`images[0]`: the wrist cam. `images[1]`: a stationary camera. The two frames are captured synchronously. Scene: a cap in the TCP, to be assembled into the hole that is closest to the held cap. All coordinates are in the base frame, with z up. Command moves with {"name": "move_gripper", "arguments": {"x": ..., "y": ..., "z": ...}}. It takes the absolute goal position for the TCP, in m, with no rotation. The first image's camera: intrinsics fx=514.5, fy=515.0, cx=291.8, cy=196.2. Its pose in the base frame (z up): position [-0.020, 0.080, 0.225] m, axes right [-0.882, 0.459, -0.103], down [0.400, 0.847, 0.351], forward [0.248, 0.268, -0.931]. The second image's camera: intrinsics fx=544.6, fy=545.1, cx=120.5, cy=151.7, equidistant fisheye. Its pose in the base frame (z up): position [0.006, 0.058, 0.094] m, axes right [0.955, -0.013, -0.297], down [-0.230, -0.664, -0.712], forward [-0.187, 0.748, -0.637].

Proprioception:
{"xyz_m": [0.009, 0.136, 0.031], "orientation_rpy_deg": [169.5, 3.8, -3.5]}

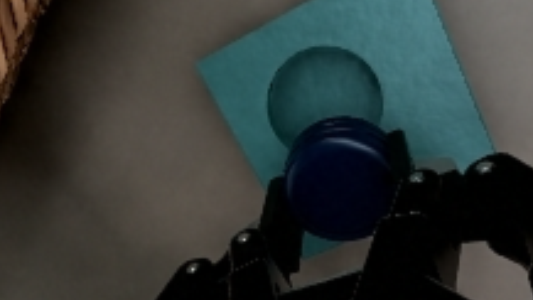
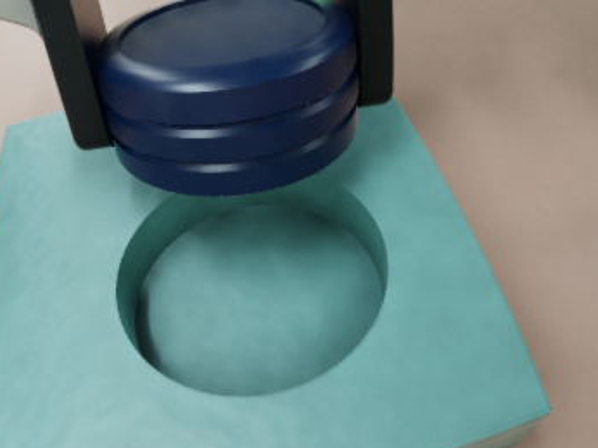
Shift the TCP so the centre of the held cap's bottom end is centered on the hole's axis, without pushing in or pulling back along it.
{"name": "move_gripper", "arguments": {"x": 0.006, "y": 0.112, "z": 0.031}}
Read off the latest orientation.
[169.5, 3.8, -3.5]
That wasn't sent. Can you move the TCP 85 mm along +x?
{"name": "move_gripper", "arguments": {"x": 0.094, "y": 0.136, "z": 0.031}}
